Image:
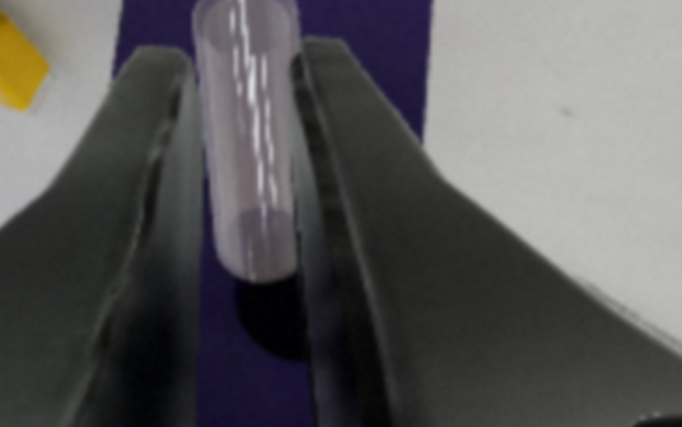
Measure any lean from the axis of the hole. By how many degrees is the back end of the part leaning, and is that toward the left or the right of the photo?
3°, toward the left.
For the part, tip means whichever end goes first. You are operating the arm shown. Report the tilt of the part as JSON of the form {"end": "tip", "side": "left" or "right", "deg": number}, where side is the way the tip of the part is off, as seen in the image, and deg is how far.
{"end": "tip", "side": "right", "deg": 3}
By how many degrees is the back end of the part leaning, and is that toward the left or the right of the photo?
3°, toward the left.
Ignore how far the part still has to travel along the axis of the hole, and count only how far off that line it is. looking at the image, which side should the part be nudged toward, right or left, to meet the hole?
right
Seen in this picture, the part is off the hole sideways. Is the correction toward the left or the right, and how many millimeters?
Toward the right, 4.1 mm
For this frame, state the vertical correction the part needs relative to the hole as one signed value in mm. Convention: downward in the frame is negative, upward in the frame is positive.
-4.1 mm
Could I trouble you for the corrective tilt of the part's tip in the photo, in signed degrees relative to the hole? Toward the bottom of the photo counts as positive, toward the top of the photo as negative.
-21°
